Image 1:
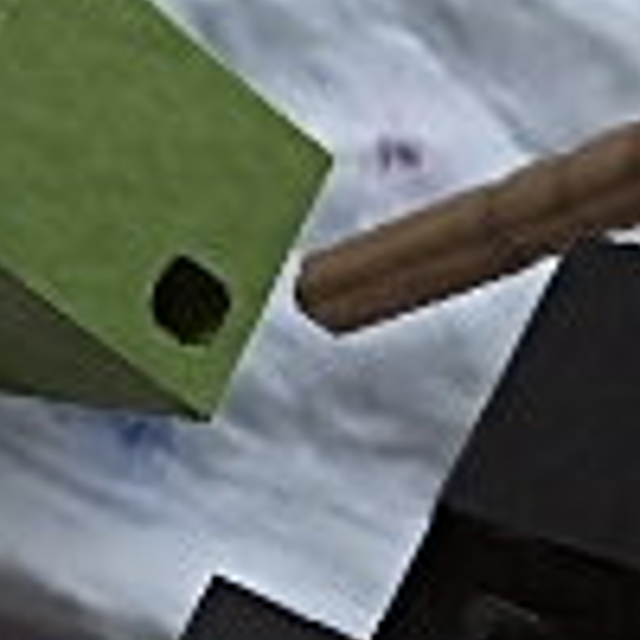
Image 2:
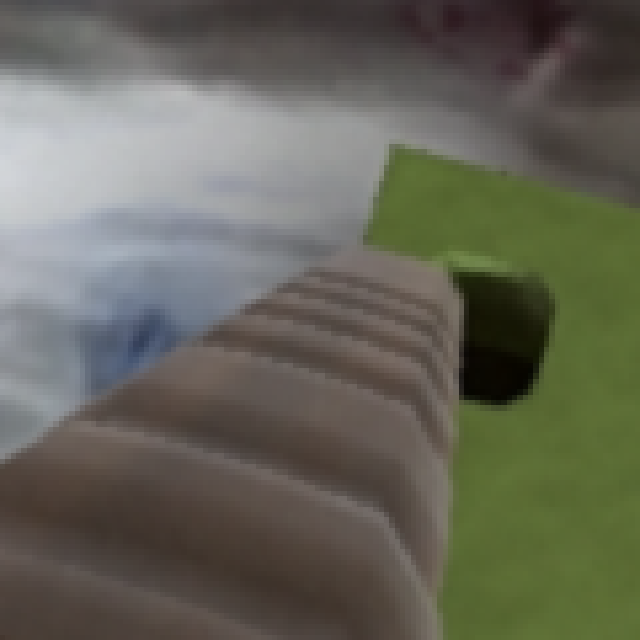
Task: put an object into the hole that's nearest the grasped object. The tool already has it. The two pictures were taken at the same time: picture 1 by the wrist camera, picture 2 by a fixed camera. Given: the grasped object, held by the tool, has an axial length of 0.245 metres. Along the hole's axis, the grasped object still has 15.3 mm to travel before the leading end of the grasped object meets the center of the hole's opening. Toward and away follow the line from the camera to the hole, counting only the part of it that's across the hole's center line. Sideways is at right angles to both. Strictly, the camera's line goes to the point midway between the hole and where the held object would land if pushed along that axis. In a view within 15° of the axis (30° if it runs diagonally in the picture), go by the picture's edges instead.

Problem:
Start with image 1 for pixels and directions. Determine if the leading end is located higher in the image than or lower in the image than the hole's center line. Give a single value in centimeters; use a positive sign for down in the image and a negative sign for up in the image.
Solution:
-0.13
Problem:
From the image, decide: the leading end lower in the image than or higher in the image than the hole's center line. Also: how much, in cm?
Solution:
Higher, 0.13 cm
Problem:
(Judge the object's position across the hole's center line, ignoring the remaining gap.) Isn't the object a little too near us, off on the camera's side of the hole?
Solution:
No
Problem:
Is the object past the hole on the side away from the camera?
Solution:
Yes
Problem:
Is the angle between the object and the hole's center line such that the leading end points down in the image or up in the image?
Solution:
Down
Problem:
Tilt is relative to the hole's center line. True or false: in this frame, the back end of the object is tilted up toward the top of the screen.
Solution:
True
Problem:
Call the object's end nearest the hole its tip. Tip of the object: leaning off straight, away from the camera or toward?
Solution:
Toward
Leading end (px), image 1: (323, 295)
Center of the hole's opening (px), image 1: (190, 303)
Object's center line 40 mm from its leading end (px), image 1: (614, 181)
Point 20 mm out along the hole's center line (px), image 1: (311, 309)
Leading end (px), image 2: (379, 324)
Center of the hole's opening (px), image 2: (475, 327)
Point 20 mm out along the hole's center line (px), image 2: (468, 250)
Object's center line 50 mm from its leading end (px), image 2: (289, 484)
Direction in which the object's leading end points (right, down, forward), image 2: [0.15, -0.02, 0.99]
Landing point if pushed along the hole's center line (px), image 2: (396, 374)
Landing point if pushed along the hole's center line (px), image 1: (231, 291)
